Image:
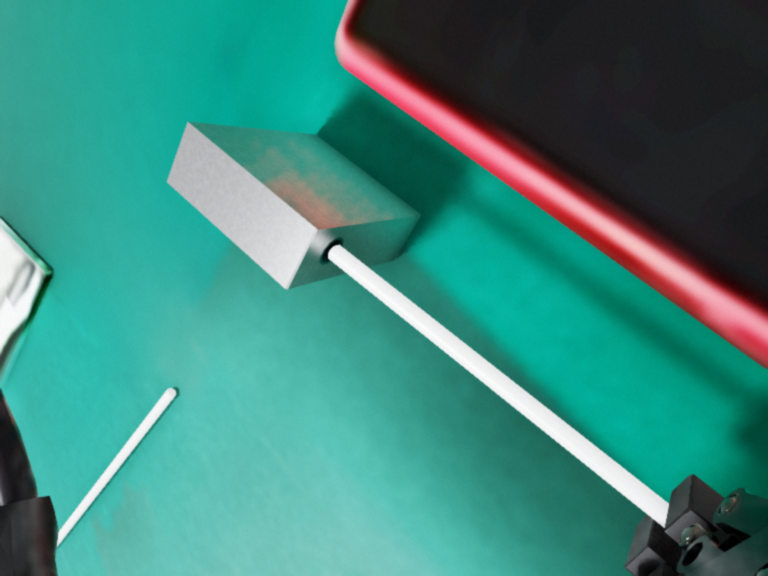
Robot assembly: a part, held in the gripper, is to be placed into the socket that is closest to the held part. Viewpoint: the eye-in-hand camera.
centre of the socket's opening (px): [331, 251]
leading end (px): [332, 250]
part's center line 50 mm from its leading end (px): [484, 371]
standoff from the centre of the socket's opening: 0.0013 m
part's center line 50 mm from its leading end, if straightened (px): [481, 375]

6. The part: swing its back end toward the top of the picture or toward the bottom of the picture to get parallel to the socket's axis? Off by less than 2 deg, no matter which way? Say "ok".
ok

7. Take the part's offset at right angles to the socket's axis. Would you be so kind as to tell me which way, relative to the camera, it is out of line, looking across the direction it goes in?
Toward the camera

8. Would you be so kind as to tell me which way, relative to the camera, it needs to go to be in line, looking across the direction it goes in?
Away from the camera
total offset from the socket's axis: 0.0025 m
